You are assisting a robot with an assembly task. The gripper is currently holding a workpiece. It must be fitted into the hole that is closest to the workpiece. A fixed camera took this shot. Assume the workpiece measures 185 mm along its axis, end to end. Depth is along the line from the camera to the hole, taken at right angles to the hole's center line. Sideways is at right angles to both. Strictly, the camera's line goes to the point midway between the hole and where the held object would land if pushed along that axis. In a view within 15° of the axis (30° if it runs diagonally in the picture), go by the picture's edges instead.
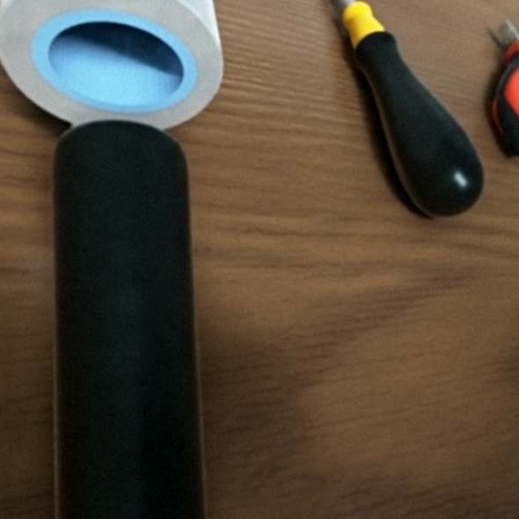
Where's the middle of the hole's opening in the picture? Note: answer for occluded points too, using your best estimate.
[120, 67]

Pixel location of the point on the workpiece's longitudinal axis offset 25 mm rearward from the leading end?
[127, 283]

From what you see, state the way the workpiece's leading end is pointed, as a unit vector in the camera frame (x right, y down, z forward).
[-0.22, -0.89, 0.39]

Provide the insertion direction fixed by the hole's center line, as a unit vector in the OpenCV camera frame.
[-0.27, -0.85, 0.46]

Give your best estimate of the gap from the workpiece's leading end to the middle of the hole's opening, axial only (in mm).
16.1

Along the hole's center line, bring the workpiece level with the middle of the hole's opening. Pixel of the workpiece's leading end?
[120, 71]

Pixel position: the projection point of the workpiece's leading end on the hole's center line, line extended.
[123, 135]

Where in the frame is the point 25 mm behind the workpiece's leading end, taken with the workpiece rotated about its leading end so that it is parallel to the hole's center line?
[129, 276]

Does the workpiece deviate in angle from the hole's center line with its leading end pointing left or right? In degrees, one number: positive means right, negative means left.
0

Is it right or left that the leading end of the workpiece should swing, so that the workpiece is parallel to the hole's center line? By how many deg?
0 degrees

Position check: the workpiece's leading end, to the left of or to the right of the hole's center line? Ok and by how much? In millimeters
0.1 mm right

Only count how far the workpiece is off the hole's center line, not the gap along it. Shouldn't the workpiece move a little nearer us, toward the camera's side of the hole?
Yes

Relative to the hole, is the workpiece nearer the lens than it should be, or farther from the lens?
Farther

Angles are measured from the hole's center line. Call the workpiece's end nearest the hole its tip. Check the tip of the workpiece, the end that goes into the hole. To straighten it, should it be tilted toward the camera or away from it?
Away from it
